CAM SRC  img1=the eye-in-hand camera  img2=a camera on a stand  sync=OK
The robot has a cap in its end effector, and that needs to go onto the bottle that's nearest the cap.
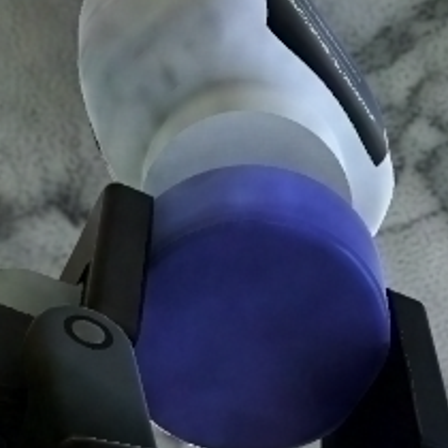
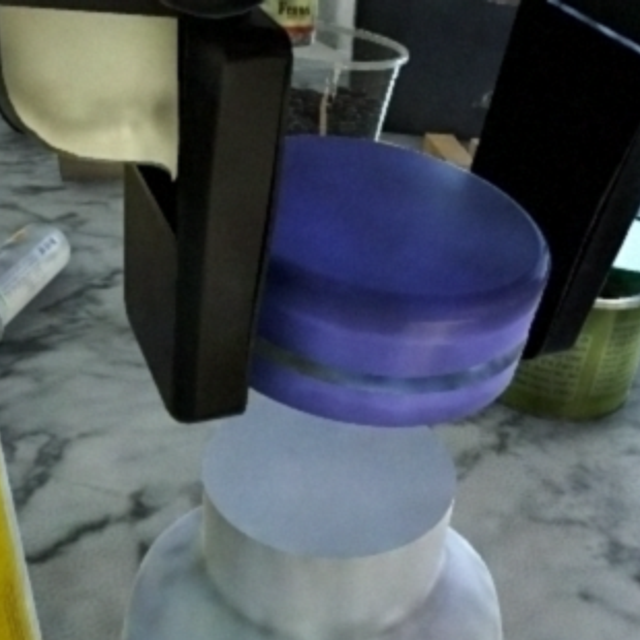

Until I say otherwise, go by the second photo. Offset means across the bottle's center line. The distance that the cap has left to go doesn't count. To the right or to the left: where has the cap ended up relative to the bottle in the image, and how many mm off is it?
To the right, 1.3 mm

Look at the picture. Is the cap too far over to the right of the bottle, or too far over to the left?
right

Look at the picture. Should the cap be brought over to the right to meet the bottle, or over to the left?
left

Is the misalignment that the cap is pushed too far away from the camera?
No

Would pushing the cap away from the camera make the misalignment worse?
No

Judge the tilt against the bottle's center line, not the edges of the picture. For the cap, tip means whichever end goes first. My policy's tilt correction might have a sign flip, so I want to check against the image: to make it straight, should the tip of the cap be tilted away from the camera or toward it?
The tip should be tilted toward the camera.

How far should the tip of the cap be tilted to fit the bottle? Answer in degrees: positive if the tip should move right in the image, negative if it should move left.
+5°

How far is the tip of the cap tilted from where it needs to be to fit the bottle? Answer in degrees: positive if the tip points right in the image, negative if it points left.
-5°
